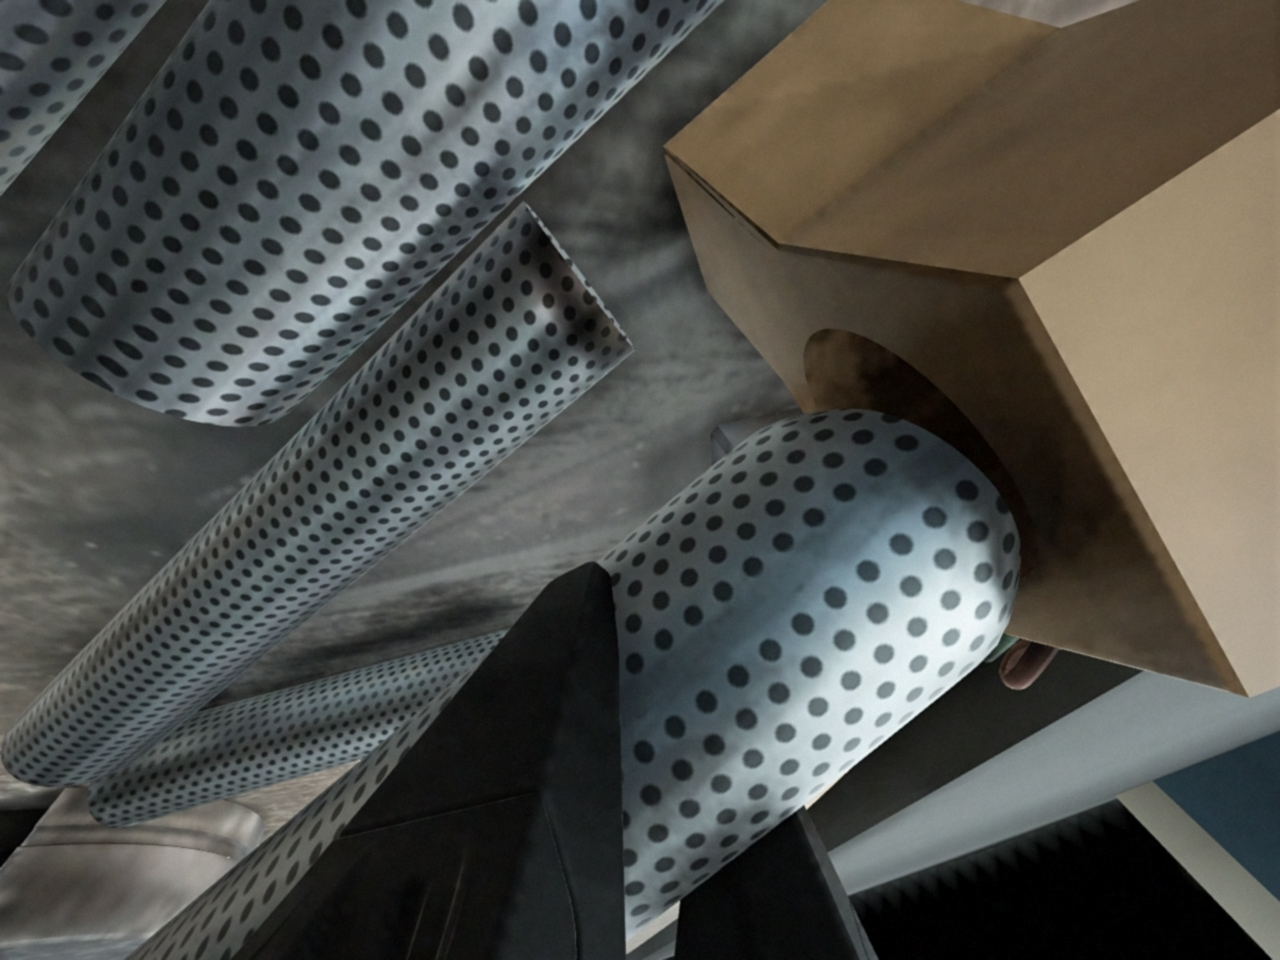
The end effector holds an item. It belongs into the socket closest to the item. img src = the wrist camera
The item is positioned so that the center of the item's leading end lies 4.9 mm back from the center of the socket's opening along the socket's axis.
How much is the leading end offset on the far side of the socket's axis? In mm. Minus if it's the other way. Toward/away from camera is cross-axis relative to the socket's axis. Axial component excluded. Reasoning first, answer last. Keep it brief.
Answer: Leading end at [891, 495], socket at [890, 452]
Gap along the axis ≈ 4.9 mm
Pushed straight in, it lands at [917, 480]
Its miss has a component of 1.2 px to the near side
Scale that way ≈ 2.02 px/mm
Offset = 1.2 / 2.02 = 0.6 mm
Answer: -0.6

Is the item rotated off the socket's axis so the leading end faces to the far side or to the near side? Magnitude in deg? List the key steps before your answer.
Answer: If it were straight, the item would be seen about 74° from end-on
It's seen about 69° from end-on
Its rear end leans 74 - 69 = 5° to the near side, so its leading end points to the far side
Answer: 5° to the far side

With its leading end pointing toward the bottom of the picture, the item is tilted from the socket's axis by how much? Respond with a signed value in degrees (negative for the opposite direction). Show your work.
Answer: Leading end at [891, 495]
50 mm back along its center line: [683, 664]
If it were straight, that would be at [667, 624]
The difference has a component of 40.2 px toward the bottom of the picture
At about 5.4 px/mm, that's 40.2 / 5.4 = 7.4 mm
Its rear end leans asin(7.4 / 50) = 9° that way, so its leading end points toward the top of the picture
Answer: -9
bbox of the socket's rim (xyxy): [803, 328, 1037, 580]
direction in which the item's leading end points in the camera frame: [0.76, -0.65, -0.05]
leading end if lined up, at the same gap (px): [866, 466]
